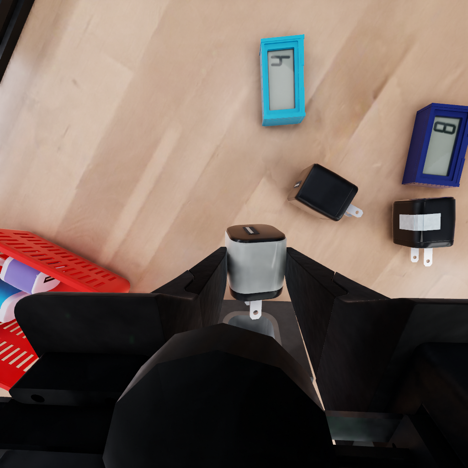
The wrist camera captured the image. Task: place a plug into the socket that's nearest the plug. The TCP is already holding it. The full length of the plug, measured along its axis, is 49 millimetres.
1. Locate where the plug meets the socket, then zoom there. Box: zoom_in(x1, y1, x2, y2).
zoom_in(110, 190, 340, 420)
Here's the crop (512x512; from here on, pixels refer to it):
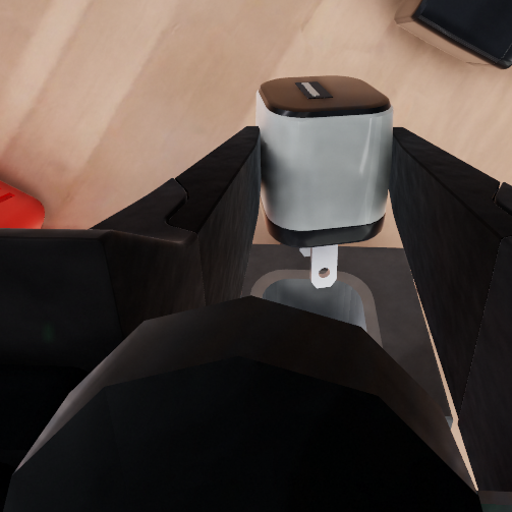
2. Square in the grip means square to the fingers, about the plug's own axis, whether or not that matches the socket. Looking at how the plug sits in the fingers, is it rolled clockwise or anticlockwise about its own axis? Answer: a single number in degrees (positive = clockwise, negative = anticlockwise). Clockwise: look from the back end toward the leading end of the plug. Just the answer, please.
-12.5
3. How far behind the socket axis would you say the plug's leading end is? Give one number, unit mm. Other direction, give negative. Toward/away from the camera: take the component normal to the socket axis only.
-5.5
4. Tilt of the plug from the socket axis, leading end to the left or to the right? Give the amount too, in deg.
right, 1.0°
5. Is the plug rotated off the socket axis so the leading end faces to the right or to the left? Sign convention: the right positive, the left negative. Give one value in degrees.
1.0
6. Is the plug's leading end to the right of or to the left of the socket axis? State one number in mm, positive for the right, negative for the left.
0.4
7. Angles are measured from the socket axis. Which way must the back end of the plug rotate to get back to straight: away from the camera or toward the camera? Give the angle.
Toward the camera, 9.6°
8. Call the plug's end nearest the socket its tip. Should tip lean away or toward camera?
away
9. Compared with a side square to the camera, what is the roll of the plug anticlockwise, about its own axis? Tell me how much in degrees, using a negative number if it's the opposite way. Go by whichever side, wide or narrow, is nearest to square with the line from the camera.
15.9
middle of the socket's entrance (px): (312, 322)
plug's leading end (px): (316, 269)
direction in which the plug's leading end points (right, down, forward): [0.00, 0.96, 0.29]
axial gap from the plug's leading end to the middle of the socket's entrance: 28.4 mm
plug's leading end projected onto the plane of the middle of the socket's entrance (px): (312, 339)
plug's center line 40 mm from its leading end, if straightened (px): (322, 139)
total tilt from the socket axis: 9.6°
